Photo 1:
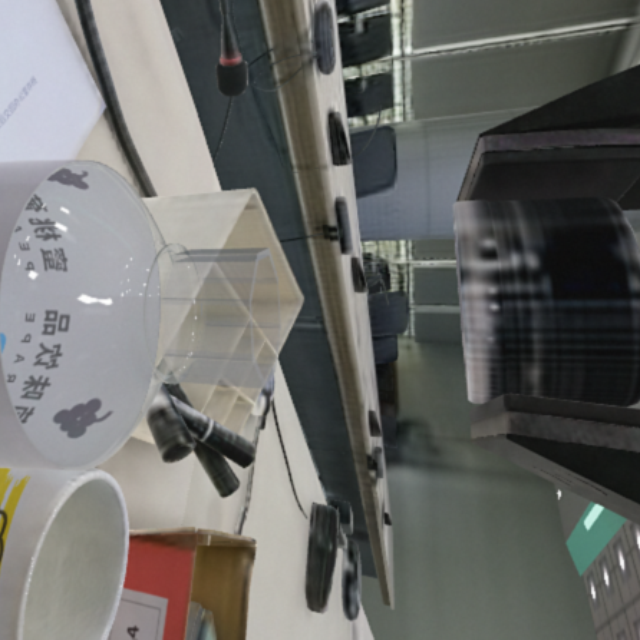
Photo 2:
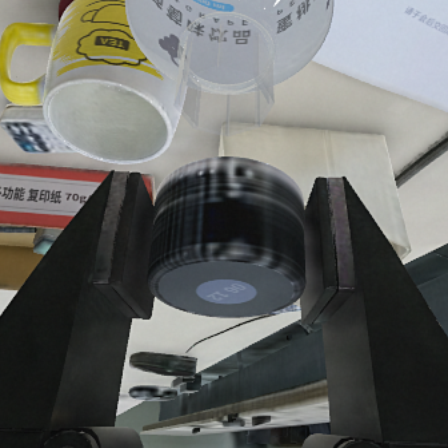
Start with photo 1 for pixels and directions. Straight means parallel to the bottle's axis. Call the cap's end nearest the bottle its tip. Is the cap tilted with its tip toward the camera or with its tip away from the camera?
It's tilted 5° with its tip away from the camera.
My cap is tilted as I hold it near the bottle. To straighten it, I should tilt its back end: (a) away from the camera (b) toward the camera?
a
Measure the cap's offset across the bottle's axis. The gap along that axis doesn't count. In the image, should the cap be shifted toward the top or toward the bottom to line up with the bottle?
Toward the bottom
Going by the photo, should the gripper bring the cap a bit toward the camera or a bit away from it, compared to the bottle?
A bit away from the camera, 2.2 mm.
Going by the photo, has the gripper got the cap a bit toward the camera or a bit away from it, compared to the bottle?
A bit toward the camera, 2.2 mm.
